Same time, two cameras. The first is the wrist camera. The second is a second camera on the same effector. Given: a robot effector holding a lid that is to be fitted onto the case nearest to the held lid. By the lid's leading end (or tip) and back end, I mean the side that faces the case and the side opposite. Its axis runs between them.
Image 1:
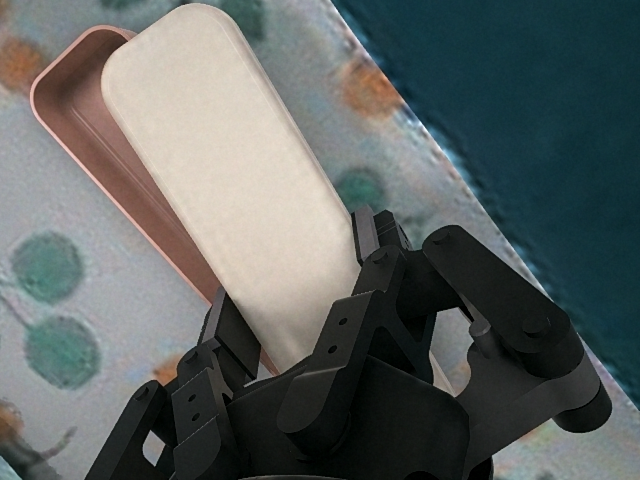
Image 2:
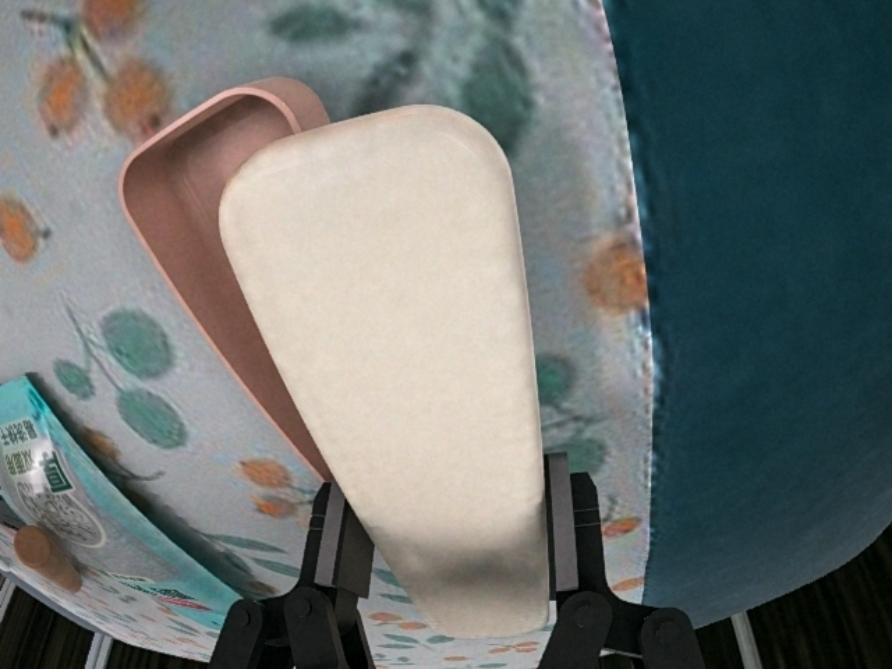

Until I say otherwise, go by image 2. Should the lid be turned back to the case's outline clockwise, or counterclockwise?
counterclockwise
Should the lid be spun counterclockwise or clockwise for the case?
Counterclockwise
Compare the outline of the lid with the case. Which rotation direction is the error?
Clockwise
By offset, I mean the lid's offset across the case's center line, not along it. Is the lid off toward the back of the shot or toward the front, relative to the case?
Toward the back
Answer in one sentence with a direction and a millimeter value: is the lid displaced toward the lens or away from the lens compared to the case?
It is displaced 9 mm away from the lens.
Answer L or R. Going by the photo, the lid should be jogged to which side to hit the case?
L
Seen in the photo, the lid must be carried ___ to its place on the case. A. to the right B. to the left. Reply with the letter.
B
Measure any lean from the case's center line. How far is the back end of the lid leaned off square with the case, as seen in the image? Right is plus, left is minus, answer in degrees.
-4°
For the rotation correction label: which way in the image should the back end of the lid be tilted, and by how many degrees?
Right, 4°
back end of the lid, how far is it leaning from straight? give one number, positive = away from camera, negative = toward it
-3°
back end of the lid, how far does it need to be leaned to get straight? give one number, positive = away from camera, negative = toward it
+3°
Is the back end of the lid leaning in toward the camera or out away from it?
toward
